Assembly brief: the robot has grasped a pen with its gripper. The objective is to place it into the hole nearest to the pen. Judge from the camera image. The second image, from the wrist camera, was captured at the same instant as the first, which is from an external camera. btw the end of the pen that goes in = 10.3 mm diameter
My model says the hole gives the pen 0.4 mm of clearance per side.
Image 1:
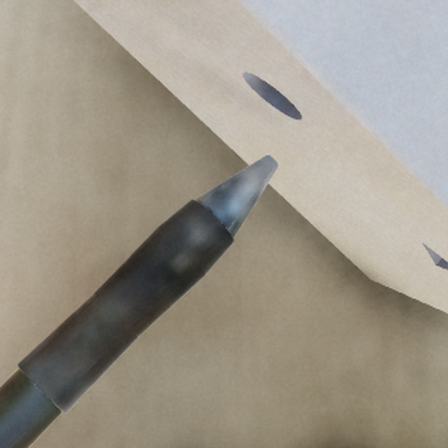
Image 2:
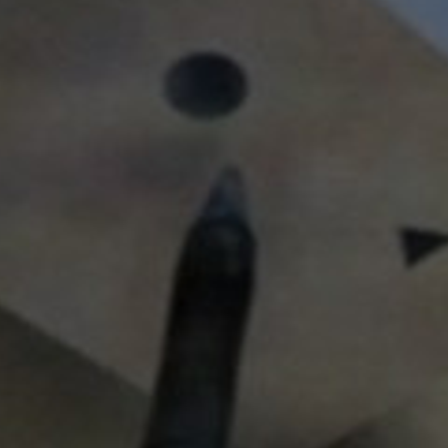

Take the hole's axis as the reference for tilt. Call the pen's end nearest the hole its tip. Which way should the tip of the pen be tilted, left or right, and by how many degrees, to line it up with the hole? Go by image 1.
Left, 6.3 degrees
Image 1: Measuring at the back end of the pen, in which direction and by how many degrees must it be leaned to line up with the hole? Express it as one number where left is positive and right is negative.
-6.3°
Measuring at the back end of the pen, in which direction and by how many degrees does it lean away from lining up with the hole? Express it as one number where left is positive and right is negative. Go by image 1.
+6.3°
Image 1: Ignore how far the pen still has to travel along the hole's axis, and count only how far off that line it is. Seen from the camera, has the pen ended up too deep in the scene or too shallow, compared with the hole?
Too deep
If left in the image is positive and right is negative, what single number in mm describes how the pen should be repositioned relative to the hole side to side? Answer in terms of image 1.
+6.1 mm
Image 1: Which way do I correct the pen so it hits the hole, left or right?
left
